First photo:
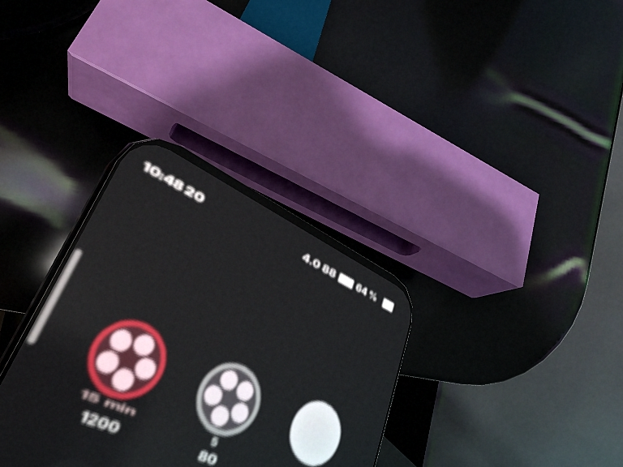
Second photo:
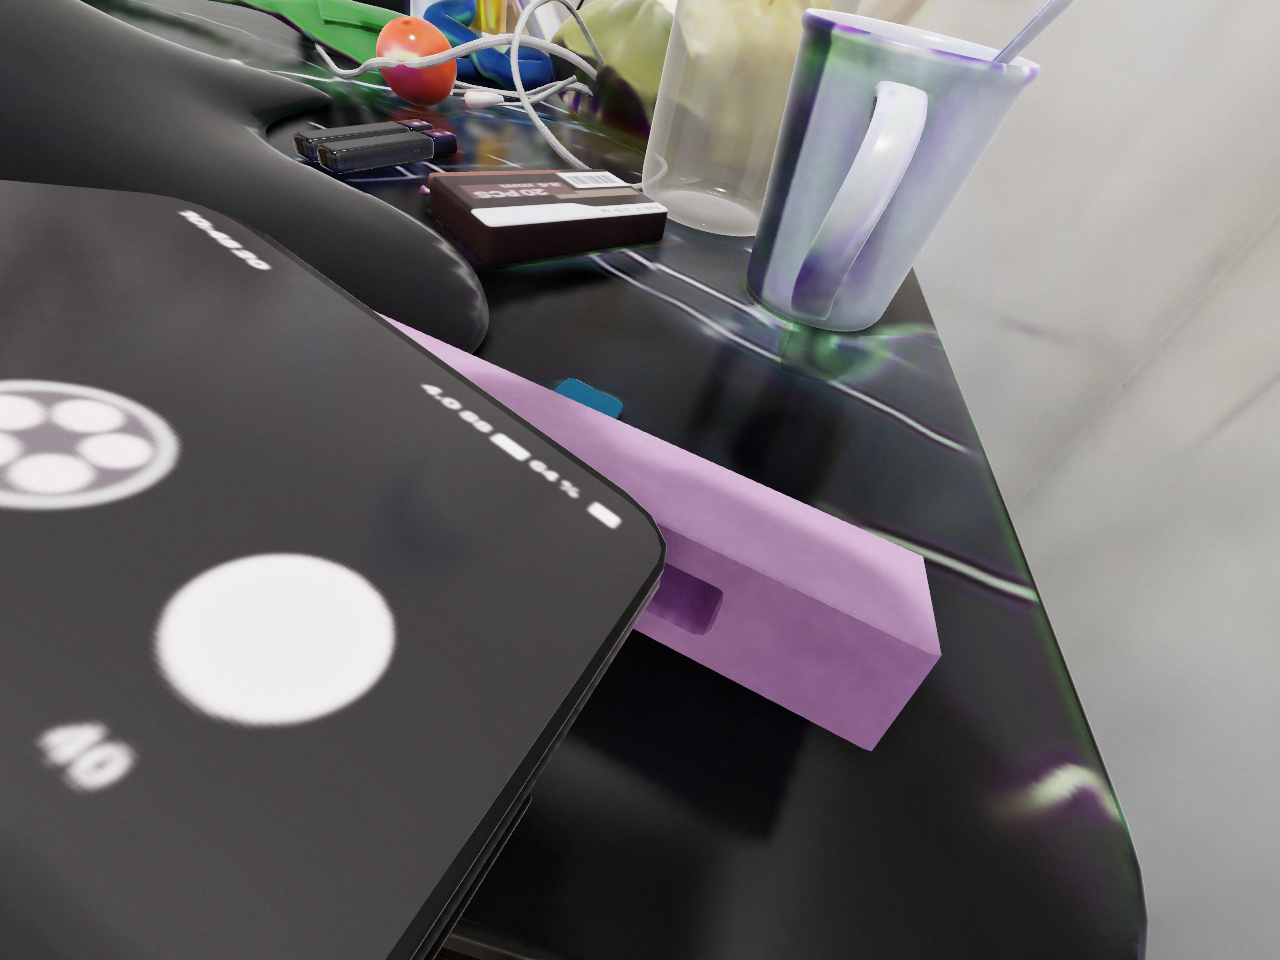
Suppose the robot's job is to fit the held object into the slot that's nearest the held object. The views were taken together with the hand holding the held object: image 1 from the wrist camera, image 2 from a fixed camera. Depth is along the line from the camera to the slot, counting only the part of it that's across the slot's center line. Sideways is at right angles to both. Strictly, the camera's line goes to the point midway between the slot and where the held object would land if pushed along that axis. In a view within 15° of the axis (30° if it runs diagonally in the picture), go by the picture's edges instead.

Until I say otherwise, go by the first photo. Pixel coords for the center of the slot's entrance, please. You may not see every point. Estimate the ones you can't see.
[300, 195]
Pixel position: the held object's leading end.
[291, 217]
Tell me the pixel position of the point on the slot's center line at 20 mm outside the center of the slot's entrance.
[274, 262]
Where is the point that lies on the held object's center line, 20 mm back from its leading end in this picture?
[257, 305]
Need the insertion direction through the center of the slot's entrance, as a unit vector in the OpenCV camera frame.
[0.31, -0.87, 0.39]
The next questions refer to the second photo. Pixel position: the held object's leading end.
[436, 385]
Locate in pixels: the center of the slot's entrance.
[514, 516]
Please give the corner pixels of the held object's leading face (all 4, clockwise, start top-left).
[248, 215], [663, 512], [630, 560], [238, 274]
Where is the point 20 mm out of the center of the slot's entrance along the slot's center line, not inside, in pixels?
[436, 572]
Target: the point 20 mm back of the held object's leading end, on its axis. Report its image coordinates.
[297, 425]
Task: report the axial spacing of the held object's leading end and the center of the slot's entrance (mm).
18
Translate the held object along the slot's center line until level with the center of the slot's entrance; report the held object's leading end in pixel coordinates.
[513, 363]
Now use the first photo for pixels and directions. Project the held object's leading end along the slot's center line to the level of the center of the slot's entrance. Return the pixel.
[317, 148]
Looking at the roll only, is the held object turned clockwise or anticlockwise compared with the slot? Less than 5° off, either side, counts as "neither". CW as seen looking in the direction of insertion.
Clockwise
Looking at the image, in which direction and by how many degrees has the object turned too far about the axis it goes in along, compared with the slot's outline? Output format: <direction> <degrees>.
clockwise 12
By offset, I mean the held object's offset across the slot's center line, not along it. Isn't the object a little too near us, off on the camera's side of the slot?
Yes
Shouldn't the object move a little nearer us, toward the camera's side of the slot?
No
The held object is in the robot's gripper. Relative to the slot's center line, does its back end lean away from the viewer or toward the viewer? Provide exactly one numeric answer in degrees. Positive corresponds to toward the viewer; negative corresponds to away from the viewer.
0
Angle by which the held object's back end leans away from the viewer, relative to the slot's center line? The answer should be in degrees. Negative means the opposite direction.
0
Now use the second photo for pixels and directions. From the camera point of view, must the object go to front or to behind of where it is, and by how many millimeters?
To behind, 14 mm
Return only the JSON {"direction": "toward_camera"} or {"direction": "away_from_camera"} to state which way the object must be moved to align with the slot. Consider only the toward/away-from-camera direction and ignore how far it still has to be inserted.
{"direction": "away_from_camera"}
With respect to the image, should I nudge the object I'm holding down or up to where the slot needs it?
down
